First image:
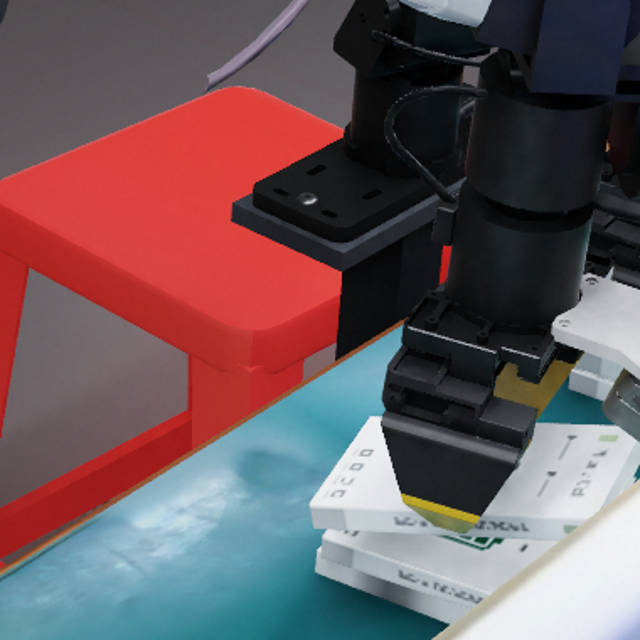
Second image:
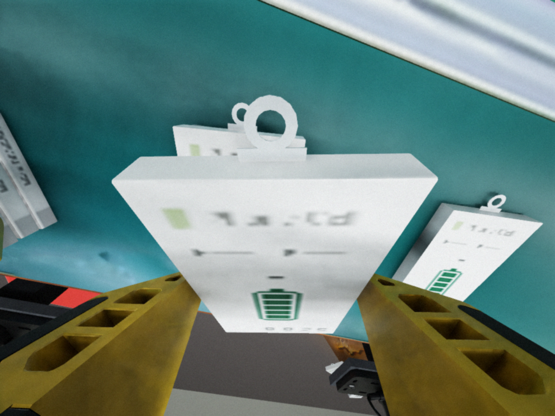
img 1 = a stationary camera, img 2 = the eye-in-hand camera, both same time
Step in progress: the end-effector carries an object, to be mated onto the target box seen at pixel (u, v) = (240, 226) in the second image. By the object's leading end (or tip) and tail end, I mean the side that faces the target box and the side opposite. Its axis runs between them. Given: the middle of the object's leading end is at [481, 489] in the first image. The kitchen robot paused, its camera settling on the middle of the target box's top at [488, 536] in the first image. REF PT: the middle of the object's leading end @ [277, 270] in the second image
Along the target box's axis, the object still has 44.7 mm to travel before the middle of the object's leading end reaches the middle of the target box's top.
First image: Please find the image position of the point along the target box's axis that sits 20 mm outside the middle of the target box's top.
[492, 500]
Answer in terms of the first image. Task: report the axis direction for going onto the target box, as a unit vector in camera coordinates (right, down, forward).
[-0.12, 0.87, 0.48]
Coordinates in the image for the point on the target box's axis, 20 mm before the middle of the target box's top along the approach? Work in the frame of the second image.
[234, 243]
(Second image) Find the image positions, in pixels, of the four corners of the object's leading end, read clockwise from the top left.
[139, 155], [411, 152], [329, 313], [229, 312]
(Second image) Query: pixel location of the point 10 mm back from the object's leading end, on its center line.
[277, 289]
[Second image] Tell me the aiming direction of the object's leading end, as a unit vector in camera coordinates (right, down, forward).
[0.02, -0.68, 0.74]
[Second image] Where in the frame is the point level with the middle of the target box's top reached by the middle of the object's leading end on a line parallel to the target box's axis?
[278, 223]
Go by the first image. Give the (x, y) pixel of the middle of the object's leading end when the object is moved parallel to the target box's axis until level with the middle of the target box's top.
[473, 571]
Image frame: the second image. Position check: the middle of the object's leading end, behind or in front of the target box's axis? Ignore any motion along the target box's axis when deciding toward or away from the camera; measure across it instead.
In front
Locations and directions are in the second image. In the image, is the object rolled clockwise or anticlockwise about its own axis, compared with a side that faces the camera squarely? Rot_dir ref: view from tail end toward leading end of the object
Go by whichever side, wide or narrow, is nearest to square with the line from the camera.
Anticlockwise
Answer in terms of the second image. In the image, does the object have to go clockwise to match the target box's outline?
Yes.
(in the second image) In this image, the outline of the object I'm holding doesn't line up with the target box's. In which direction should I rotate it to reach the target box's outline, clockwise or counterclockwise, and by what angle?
Clockwise, 6°.
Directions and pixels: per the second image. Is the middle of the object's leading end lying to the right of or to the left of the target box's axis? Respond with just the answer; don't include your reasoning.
Right
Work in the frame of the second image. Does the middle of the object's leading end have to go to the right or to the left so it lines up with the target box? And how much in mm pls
Left, 27.8 mm
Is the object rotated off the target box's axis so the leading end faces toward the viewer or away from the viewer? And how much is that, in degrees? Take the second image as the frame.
Toward, 13°
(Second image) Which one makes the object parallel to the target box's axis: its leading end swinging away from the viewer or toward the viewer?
Away
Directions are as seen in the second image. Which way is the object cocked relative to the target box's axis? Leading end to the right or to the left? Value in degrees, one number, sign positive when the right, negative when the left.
-3
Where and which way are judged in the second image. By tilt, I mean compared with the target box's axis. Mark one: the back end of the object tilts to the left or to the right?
right
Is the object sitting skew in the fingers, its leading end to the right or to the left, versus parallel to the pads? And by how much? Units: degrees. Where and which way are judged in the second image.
Left, 1°
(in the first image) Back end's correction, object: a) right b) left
a
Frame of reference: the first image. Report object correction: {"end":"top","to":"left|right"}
{"end":"top","to":"right"}
